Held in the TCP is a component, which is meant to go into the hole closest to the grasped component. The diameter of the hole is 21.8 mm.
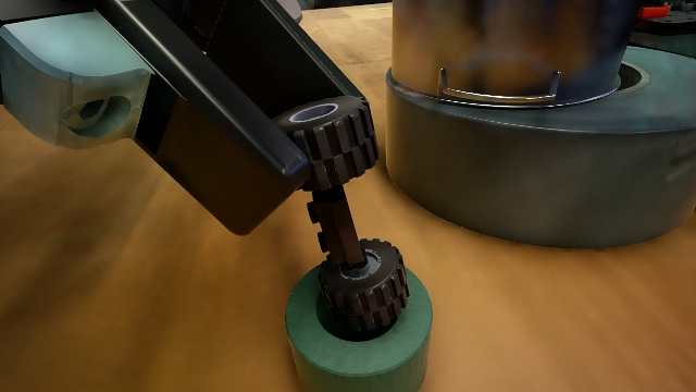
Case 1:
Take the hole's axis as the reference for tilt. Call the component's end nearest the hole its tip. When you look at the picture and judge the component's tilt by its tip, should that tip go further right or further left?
The tip should go further left.
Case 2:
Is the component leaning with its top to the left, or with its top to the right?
Top to the left
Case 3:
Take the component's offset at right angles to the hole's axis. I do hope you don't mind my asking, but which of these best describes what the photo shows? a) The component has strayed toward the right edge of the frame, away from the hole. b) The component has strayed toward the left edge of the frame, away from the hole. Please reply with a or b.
a
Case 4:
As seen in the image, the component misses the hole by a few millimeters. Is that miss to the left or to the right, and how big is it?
To the right, 2.9 mm
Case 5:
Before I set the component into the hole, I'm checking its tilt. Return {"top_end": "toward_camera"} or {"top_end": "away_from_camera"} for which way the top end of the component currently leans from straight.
{"top_end": "away_from_camera"}
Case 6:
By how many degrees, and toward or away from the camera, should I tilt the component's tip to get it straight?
5 degrees, away from the camera.
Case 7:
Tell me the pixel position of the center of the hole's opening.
[357, 303]
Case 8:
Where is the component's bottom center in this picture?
[369, 297]
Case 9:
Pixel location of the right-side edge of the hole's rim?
[400, 301]
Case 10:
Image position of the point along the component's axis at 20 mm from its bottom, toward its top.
[350, 234]
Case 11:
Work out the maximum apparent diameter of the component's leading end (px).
82
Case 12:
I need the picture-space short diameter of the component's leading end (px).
60
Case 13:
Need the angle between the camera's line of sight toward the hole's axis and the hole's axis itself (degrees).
39
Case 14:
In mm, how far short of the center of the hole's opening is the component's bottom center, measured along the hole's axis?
2.4 mm
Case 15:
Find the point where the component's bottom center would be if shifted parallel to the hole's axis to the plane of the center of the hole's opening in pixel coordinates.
[369, 304]
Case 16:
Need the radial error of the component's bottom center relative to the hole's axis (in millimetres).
2.9
